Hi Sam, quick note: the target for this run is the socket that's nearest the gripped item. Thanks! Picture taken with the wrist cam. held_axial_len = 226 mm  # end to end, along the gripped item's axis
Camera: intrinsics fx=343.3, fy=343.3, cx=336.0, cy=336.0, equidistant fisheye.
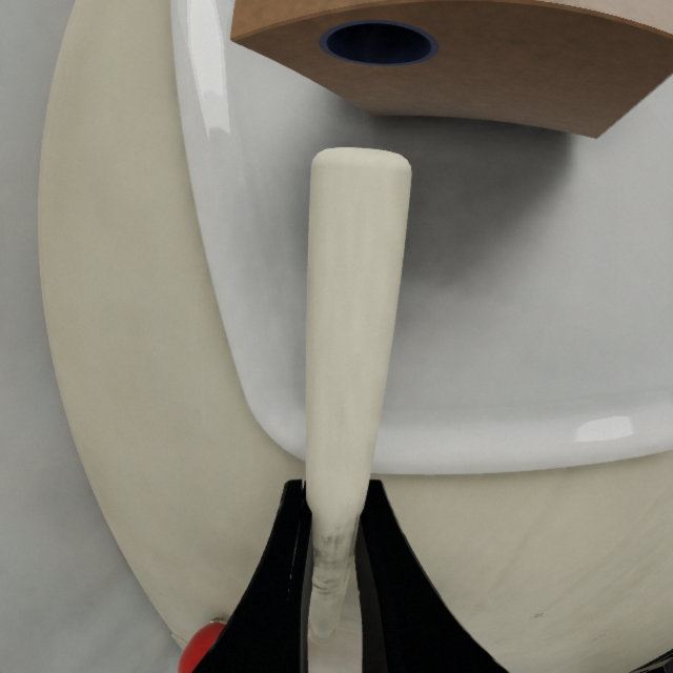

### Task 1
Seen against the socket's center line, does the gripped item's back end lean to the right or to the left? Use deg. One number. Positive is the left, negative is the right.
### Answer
1
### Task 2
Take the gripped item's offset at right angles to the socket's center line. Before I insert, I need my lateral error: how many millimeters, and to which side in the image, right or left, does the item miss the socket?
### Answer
2 mm, left
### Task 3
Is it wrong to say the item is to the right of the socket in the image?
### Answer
Yes
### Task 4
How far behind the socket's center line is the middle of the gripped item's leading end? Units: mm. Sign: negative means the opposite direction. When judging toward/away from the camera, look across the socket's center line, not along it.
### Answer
-3
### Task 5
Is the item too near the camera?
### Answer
Yes
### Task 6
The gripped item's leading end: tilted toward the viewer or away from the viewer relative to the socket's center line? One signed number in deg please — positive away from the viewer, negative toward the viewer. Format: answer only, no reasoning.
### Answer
-4
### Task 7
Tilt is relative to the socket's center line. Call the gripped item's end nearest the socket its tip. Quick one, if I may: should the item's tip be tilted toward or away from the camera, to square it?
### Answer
Away
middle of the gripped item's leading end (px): [362, 150]
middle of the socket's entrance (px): [378, 45]
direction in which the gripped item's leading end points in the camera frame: [0.05, -0.89, -0.45]
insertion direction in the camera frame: [0.05, -0.92, -0.38]
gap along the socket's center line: 19 mm
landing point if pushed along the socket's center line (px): [367, 37]
